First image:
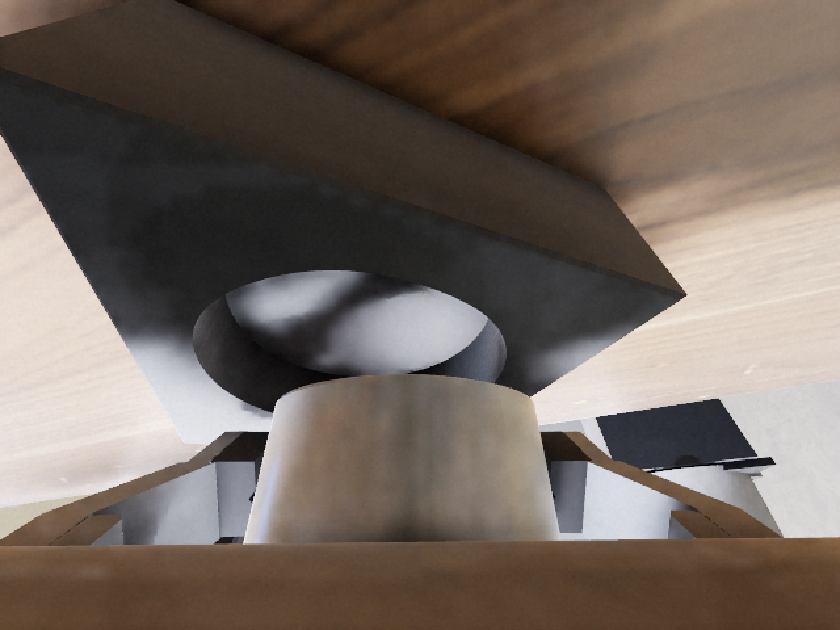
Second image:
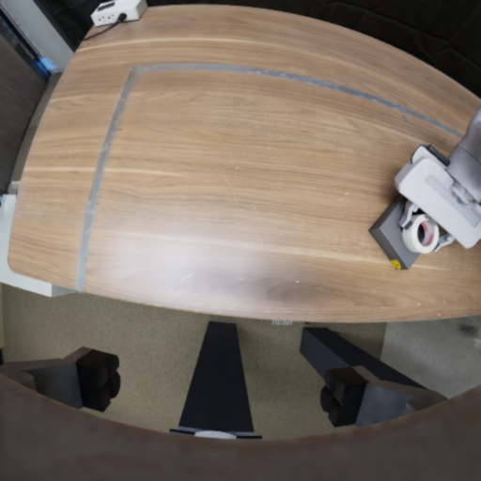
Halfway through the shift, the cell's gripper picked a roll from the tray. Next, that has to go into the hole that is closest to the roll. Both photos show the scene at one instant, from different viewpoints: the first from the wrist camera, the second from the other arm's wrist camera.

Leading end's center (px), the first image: x=406, y=416
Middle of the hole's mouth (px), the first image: x=360, y=376
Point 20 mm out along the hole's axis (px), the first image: x=352, y=465
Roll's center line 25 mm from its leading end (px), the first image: x=405, y=526
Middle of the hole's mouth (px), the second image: x=413, y=223
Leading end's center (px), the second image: x=416, y=234
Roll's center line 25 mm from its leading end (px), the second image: x=424, y=233
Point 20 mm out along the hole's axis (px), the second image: x=420, y=221
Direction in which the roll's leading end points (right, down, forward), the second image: [0.02, -0.02, 1.00]
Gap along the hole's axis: 4.3 mm
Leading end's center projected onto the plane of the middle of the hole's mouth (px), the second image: x=414, y=234
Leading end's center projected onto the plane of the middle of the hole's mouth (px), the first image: x=406, y=401
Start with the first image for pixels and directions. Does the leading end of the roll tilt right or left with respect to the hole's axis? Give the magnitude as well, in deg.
Right, 1°
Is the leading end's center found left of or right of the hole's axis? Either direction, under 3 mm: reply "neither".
Right
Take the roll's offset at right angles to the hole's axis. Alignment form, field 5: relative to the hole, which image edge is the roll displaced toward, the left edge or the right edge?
Right edge
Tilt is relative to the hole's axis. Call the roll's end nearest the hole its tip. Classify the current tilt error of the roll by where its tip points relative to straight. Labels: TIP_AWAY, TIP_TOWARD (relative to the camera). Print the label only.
TIP_TOWARD
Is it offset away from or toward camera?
Away
